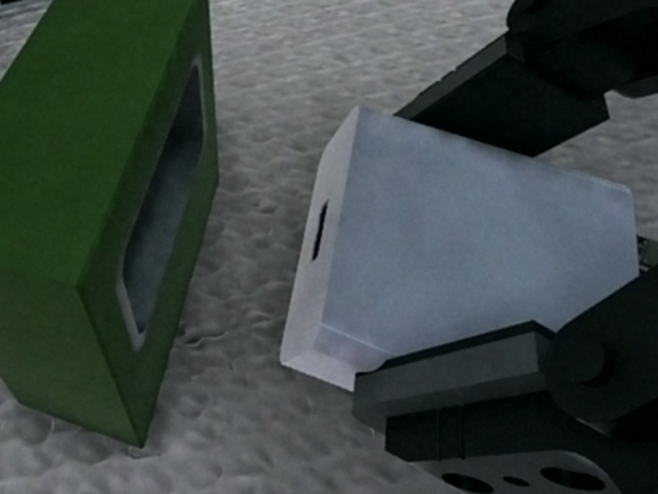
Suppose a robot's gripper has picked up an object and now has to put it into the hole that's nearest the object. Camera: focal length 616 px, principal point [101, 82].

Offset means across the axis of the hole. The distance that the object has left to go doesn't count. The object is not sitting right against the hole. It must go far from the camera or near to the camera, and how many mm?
Near to the camera, by 3.8 mm.

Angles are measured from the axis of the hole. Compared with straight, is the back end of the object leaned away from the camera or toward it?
Away from the camera

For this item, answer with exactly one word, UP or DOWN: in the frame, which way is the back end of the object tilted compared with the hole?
DOWN

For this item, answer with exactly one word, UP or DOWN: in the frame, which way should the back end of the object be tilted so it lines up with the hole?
UP

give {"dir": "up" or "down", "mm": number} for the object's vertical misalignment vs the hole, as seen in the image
{"dir": "down", "mm": 1.7}

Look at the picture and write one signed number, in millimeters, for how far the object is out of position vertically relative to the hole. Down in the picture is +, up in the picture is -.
+1.7 mm
